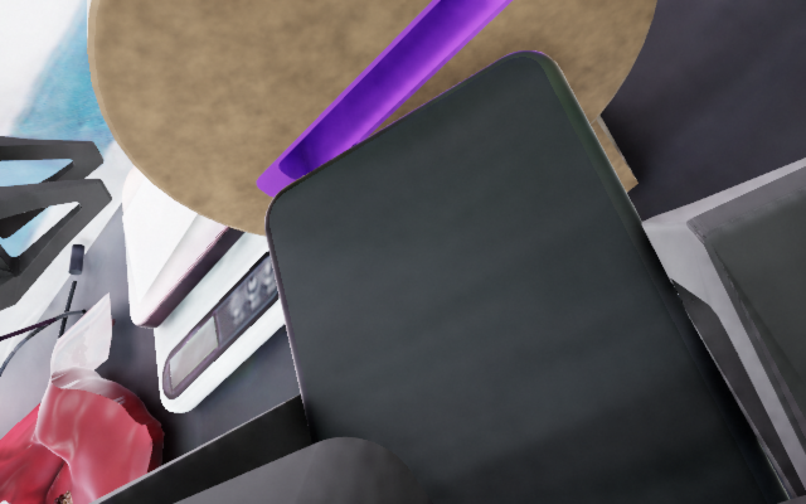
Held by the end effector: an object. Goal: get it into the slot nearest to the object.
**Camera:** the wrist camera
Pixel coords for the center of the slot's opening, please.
(393, 78)
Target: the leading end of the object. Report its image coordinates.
(394, 130)
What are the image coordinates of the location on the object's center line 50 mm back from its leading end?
(465, 325)
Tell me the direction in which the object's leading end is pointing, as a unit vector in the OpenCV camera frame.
[-0.28, -0.84, 0.46]
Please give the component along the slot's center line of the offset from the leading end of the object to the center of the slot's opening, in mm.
12.6 mm
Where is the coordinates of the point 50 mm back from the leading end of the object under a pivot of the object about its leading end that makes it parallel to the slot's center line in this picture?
(457, 319)
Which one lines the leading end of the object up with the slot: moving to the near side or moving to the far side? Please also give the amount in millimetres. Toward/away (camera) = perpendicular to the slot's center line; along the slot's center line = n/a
near side, 3.0 mm
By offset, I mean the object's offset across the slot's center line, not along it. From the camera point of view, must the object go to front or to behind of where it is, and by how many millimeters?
To front, 3.0 mm
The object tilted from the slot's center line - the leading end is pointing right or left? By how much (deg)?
left, 1 degree
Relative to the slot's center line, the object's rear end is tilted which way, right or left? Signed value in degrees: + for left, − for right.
-1
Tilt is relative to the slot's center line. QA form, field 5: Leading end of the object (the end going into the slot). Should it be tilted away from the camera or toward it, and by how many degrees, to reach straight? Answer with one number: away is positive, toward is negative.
5°
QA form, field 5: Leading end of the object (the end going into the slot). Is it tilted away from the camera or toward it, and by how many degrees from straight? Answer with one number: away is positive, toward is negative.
-5°
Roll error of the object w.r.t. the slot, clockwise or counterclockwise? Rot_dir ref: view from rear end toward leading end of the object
clockwise
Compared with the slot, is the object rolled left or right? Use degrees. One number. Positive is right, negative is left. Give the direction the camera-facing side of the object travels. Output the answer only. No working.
15
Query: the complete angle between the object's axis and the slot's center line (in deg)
5 degrees
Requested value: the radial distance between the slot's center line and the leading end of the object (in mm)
4.7 mm
